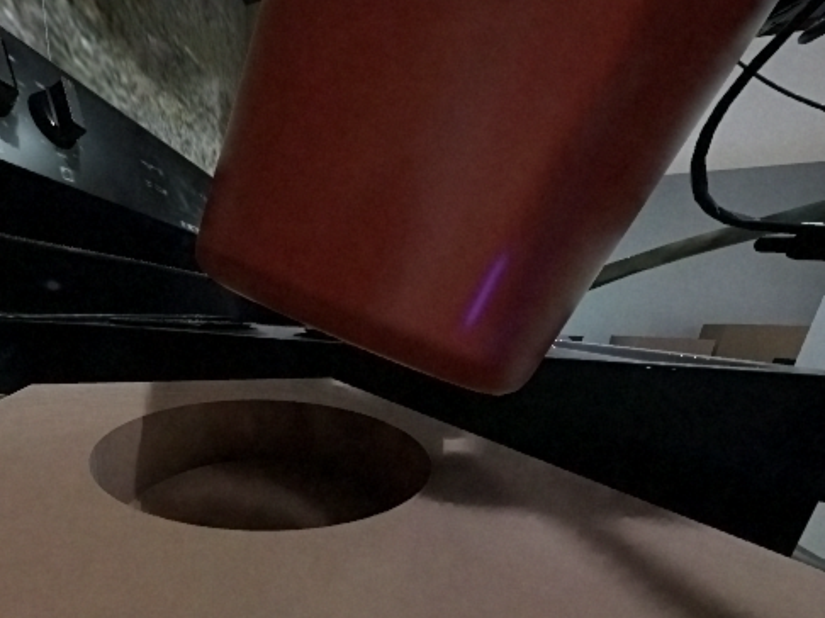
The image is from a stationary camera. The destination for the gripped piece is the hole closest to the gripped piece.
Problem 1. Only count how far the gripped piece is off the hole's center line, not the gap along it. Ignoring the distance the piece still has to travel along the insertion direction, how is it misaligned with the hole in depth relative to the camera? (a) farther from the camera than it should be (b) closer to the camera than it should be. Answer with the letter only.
a

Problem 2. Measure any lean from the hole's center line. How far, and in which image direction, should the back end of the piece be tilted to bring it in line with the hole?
20° to the left

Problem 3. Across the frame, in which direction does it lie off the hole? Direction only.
right

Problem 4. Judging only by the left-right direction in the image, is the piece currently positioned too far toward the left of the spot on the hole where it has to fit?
No

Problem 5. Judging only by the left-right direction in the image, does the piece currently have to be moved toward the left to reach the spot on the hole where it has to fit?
Yes

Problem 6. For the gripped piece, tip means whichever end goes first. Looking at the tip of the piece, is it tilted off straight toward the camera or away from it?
Away

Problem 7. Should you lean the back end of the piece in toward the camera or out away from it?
away

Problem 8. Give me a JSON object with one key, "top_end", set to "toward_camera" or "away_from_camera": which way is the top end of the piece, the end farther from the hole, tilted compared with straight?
{"top_end": "toward_camera"}
